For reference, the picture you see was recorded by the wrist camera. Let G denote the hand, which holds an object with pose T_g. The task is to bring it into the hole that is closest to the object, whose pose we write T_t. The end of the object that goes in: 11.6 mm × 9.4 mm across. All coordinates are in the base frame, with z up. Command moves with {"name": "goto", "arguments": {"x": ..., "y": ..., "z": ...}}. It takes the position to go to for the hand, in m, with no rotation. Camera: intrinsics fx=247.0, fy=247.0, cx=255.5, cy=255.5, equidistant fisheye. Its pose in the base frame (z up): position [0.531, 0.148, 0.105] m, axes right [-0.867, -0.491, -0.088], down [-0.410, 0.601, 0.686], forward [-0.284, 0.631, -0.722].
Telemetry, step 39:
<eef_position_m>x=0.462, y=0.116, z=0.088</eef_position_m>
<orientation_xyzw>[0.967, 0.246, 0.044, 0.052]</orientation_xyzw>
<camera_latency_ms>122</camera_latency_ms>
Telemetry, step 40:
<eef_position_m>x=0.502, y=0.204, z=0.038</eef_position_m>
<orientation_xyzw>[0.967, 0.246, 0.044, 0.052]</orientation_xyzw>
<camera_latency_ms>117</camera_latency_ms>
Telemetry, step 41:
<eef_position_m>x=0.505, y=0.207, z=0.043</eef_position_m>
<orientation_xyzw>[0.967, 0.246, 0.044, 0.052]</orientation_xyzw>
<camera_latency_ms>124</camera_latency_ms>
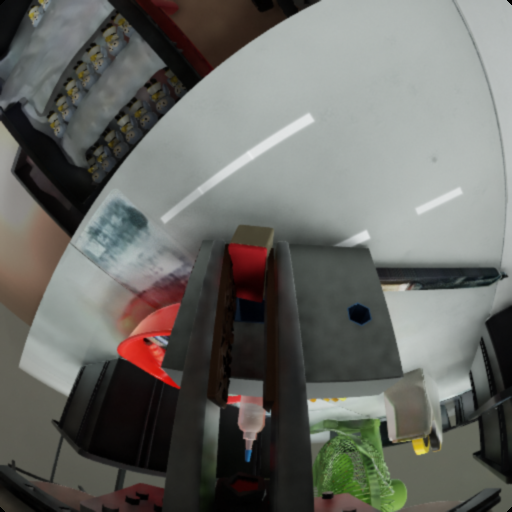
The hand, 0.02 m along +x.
{"name": "goto", "arguments": {"x": 0.525, "y": 0.207, "z": 0.043}}
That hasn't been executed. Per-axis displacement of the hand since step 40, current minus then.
x=0.003, y=0.003, z=0.005
